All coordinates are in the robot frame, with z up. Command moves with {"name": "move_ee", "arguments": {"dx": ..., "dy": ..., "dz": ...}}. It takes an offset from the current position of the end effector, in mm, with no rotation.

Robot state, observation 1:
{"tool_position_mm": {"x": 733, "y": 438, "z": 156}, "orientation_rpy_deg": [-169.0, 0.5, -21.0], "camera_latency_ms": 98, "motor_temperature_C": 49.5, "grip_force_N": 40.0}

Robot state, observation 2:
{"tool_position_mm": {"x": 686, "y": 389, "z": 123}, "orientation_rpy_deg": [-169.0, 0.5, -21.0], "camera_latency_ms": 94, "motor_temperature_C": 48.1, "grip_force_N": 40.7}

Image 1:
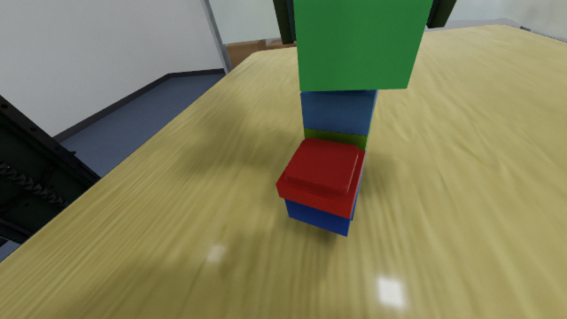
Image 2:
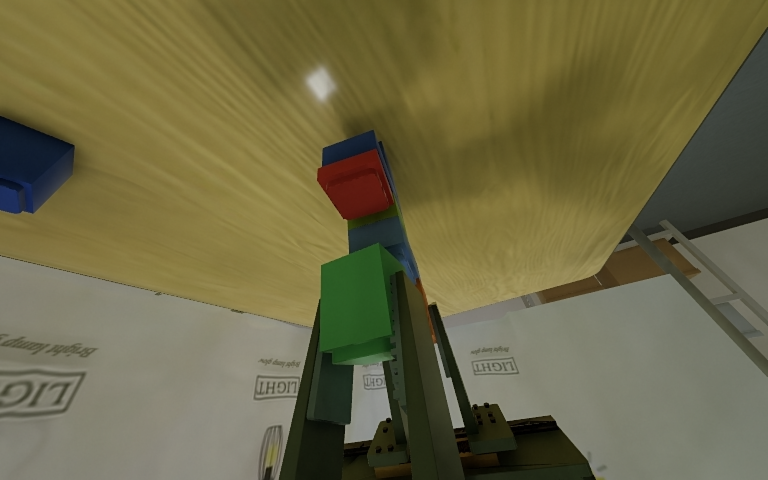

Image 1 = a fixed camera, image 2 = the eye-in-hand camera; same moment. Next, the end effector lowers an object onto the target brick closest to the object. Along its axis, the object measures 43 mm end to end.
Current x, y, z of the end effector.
{"x": 686, "y": 389, "z": 123}
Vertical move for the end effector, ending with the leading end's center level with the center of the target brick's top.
{"name": "move_ee", "arguments": {"dx": 0, "dy": 0, "dz": -30}}
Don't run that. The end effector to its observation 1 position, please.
{"name": "move_ee", "arguments": {"dx": 47, "dy": 49, "dz": 33}}
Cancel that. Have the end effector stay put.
{"name": "move_ee", "arguments": {"dx": 0, "dy": 0, "dz": 0}}
